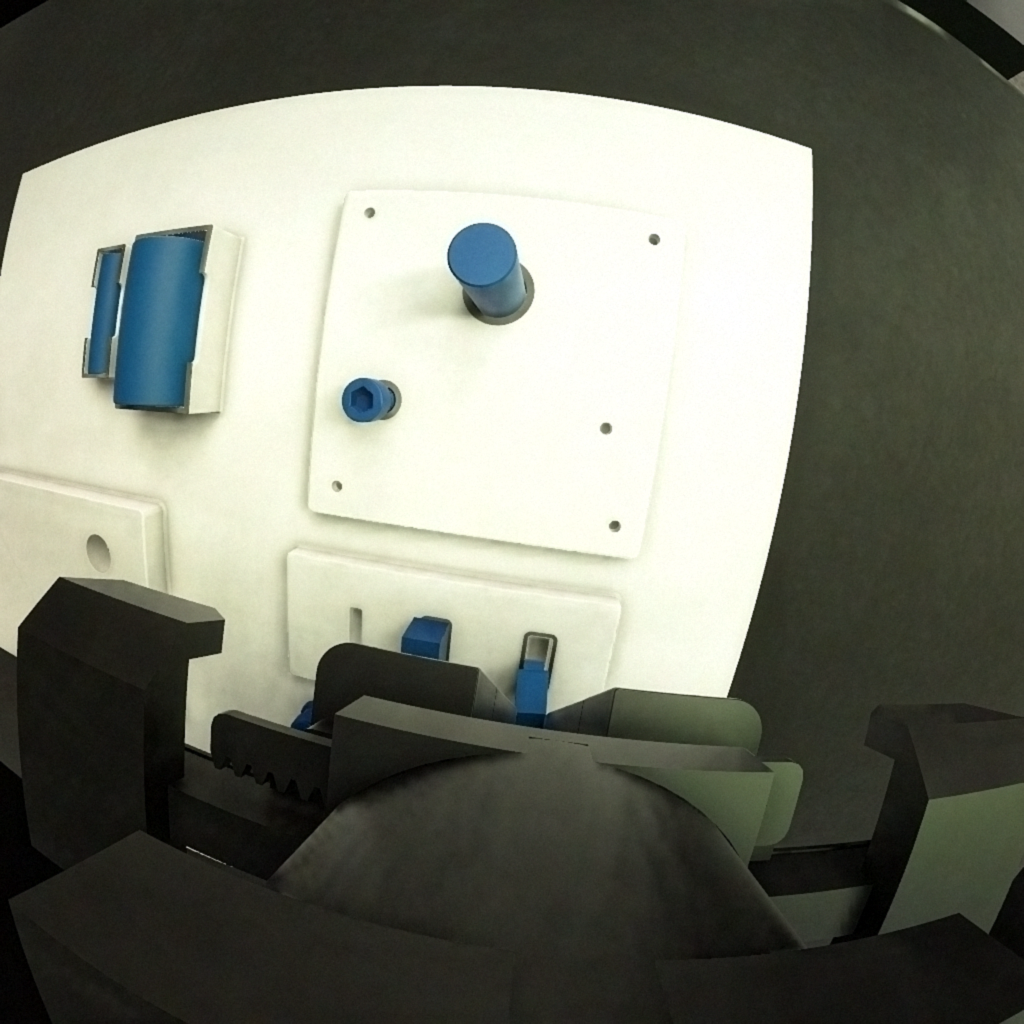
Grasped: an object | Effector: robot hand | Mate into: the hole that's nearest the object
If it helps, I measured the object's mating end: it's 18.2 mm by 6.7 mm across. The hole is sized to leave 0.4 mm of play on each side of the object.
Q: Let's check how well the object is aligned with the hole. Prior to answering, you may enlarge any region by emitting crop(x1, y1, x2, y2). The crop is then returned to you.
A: crop(470, 620, 620, 770)
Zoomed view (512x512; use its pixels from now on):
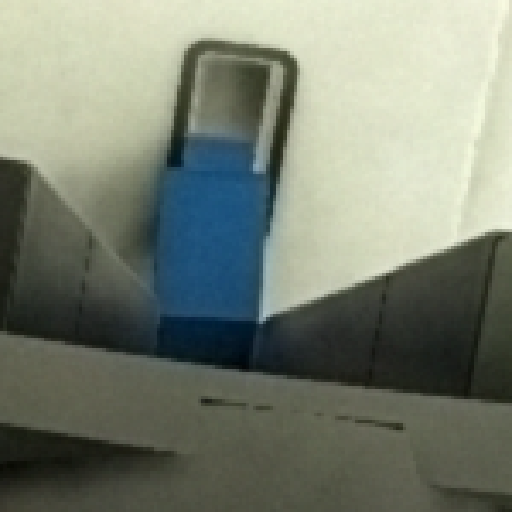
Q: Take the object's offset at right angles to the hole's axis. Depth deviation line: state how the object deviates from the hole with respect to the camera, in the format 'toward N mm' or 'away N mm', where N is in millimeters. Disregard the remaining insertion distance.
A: away 6 mm
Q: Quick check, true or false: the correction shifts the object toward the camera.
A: True
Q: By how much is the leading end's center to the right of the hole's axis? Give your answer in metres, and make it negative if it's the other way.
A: -0.001
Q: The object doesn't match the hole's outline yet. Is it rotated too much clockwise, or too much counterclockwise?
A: It's rotated too much counterclockwise.
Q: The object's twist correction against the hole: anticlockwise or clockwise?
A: The twist correction is clockwise.
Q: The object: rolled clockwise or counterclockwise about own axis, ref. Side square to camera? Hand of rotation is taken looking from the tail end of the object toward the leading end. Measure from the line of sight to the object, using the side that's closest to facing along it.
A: counterclockwise
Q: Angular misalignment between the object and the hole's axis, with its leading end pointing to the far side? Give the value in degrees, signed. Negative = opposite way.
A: 0
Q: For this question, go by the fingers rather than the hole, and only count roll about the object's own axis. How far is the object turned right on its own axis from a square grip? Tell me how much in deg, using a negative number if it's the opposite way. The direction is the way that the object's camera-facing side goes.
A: -6
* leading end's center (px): (217, 214)
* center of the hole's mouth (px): (227, 148)
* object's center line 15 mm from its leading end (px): (209, 295)
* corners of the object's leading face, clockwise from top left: (186, 133), (255, 136), (247, 291), (181, 288)
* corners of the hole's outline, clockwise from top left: (203, 56), (280, 66), (249, 235), (175, 225)
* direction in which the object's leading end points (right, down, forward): [0.09, -0.21, 0.97]
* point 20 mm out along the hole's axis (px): (220, 252)
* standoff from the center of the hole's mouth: 0.003 m
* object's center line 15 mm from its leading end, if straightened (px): (212, 295)
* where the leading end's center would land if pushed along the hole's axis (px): (218, 200)
